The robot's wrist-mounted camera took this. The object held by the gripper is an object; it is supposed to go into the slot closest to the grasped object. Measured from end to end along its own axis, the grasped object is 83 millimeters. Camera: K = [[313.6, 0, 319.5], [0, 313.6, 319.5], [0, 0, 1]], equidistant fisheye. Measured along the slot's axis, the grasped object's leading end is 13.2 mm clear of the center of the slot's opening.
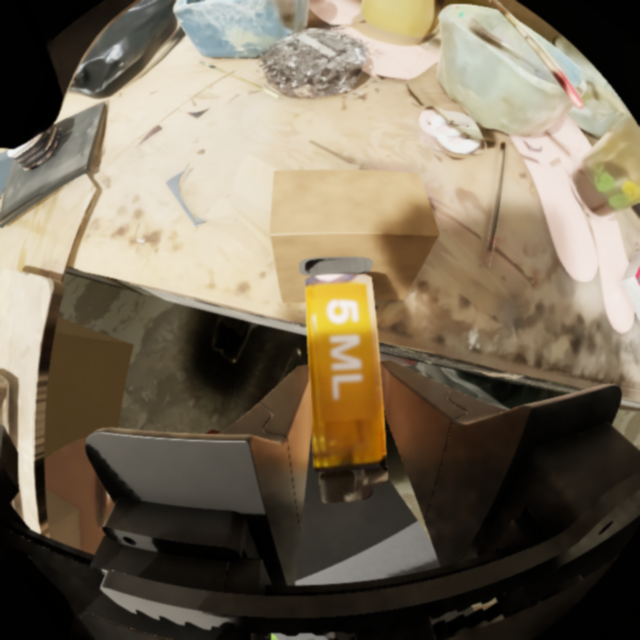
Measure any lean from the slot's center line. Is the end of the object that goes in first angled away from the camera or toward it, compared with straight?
toward

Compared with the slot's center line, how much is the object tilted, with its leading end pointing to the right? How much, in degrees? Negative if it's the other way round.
0.4

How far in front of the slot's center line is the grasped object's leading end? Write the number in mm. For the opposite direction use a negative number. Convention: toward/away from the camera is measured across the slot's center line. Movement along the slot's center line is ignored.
11.3

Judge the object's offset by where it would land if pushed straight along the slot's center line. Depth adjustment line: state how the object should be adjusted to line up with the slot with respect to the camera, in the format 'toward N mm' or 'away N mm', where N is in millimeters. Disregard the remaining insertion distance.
away 11.3 mm

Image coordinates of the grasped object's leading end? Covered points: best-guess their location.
(338, 279)

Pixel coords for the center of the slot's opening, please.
(336, 266)

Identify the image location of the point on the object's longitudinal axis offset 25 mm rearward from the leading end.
(342, 341)

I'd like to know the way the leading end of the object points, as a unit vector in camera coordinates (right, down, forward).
[-0.05, -0.96, 0.27]

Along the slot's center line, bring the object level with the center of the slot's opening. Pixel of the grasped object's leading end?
(335, 251)

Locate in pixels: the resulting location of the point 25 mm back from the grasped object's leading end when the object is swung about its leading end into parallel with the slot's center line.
(343, 339)

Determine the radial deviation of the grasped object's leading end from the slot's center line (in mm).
11.3
